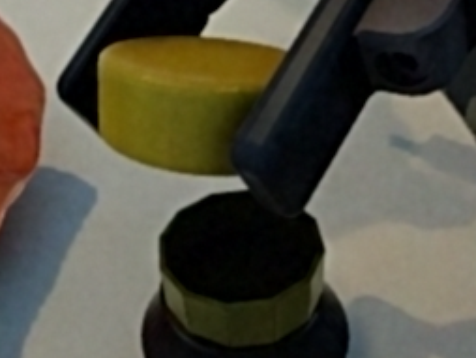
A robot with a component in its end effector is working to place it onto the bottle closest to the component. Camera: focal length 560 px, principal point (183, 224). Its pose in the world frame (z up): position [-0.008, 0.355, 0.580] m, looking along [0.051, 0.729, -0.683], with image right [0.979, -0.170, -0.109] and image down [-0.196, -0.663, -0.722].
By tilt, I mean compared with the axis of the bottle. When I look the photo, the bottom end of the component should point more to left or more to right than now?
right
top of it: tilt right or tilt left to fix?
left
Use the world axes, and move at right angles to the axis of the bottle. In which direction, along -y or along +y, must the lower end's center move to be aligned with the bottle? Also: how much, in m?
-y, 0.0096 m
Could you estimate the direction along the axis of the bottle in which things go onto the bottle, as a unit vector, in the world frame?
[0.00, 0.00, -1.00]
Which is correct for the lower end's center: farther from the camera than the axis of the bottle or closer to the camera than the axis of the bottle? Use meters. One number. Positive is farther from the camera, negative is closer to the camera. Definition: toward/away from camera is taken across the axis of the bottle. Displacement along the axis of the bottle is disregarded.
0.0088
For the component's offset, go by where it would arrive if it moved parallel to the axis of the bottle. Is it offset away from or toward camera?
Away
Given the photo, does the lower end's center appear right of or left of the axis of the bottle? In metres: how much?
Left, 0.0054 m
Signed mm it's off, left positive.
5.4 mm
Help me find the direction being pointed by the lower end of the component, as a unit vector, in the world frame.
[-0.20, -0.22, -0.95]
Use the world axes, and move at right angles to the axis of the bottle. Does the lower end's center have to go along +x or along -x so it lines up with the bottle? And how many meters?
+x, 0.0039 m
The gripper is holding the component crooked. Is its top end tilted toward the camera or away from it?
away
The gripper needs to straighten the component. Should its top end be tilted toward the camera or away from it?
toward
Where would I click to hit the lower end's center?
(204, 138)
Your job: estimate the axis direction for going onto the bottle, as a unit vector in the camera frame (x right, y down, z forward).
[0.11, 0.72, 0.68]
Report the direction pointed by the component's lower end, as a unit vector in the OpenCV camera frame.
[-0.06, 0.88, 0.48]
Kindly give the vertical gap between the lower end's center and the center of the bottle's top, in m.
0.0216 m
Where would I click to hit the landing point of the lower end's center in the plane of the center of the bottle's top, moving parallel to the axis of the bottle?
(212, 217)
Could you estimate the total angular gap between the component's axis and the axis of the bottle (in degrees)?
17.6°
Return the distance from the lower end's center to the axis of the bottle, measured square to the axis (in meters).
0.0103 m
